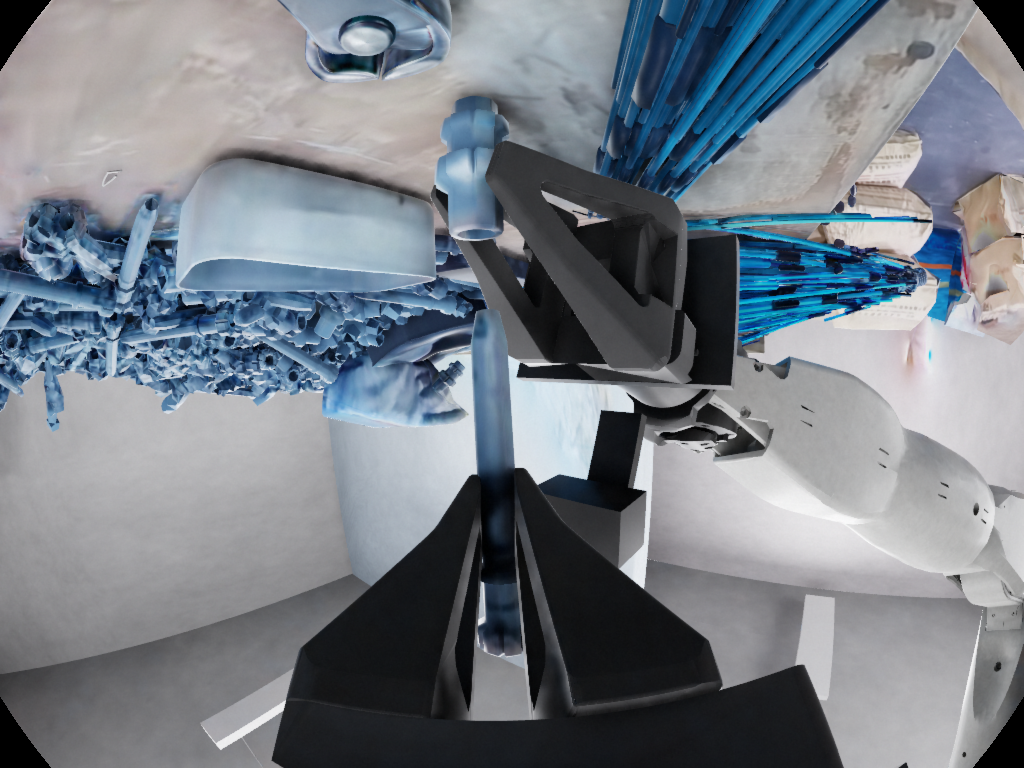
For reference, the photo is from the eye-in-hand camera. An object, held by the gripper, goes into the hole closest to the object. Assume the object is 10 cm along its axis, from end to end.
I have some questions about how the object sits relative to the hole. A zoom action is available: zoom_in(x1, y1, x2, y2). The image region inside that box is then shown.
zoom_in(290, 190, 620, 520)
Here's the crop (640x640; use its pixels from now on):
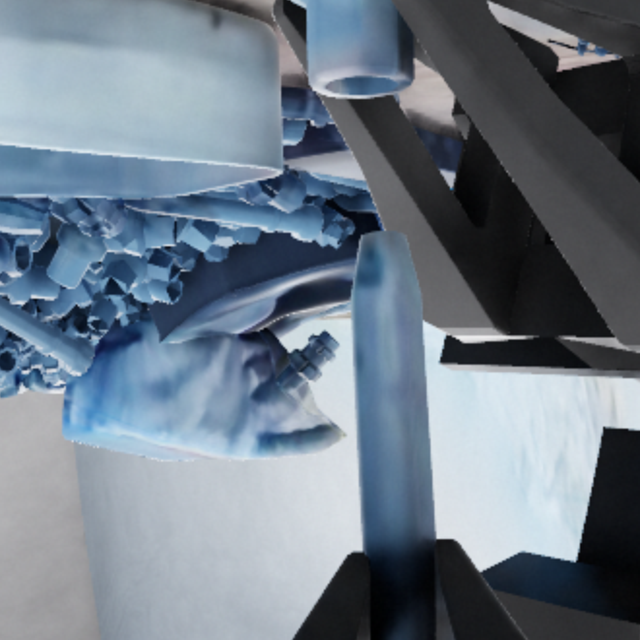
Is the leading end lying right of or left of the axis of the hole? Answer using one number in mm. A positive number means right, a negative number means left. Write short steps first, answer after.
Leading end at [382, 237], hole at [361, 85]
Gap along the axis ≈ 21.7 mm
Pushed straight in, it lands at [377, 95]
Its miss has a component of 15.2 px right
Scale that way ≈ 6.83 px/mm
Offset = 15.2 / 6.83 = 2.2 mm
Final answer: 2.2
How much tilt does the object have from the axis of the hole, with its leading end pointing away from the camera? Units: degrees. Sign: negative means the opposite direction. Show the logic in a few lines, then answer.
If it were straight, the object would be seen about 86° from end-on
It's seen about 75° from end-on
Its tail end leans 86 - 75 = 11° closer to the camera, so its leading end points farther from the camera
Final answer: 11
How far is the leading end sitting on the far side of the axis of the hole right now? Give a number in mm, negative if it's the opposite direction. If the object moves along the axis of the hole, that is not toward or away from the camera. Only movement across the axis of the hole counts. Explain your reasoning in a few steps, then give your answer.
Leading end at [382, 237], hole at [361, 85]
Gap along the axis ≈ 21.7 mm
Pushed straight in, it lands at [377, 95]
Its miss has a component of 10.3 px farther from the camera
Scale that way ≈ 1.72 px/mm
Offset = 10.3 / 1.72 = 6.0 mm
Final answer: 6.0
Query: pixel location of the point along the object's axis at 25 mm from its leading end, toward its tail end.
[391, 405]
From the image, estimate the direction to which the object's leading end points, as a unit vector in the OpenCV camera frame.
[-0.06, -0.99, 0.09]
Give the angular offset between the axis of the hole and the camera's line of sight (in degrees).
75
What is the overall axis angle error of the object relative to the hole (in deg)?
11
